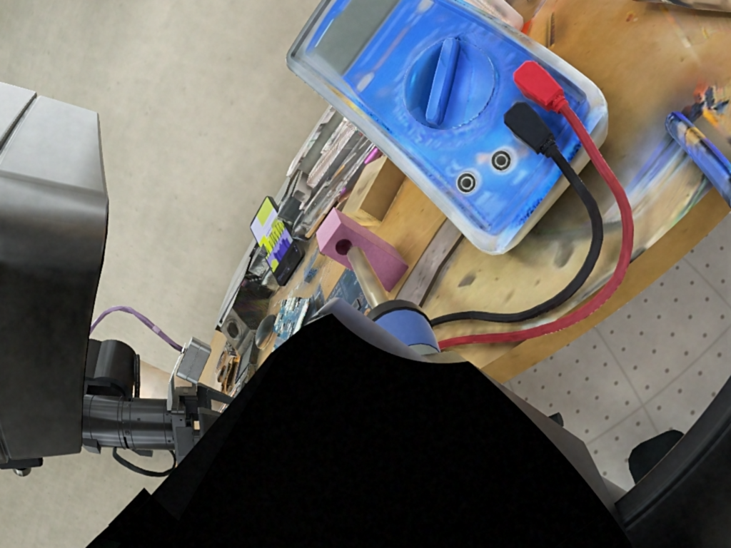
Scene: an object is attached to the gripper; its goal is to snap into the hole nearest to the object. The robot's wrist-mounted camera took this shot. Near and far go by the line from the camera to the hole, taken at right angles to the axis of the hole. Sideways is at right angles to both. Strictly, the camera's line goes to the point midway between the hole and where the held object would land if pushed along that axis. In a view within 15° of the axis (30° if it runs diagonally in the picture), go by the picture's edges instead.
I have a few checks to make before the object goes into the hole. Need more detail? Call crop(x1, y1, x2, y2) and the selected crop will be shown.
crop(300, 180, 400, 280)
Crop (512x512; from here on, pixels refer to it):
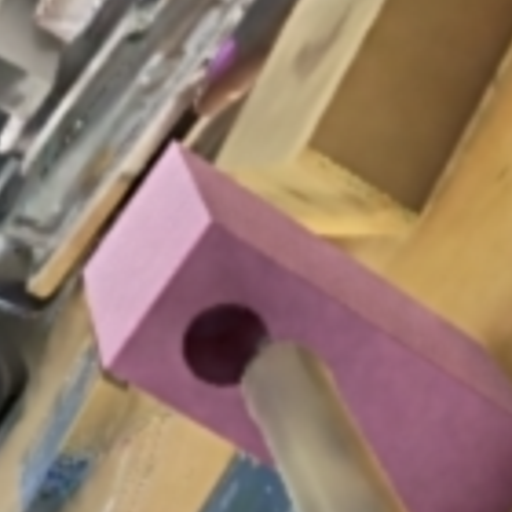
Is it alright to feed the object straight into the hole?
Not yet. Tilt the object's tail end 2.5° to the far side, pivoting on its leading end. Shift the object 4.5 mm left. Then guide it straight in.
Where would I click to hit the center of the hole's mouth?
x=226, y=345
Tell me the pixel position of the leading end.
x=262, y=338
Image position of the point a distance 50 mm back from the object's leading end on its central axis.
x=342, y=496
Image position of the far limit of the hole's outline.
x=242, y=382
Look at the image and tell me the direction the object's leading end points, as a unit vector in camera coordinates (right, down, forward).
[-0.19, -0.38, 0.90]
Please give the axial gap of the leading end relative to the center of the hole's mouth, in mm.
2.5 mm
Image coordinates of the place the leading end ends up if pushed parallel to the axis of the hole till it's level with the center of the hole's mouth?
x=259, y=331
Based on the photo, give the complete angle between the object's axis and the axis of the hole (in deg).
2.6°
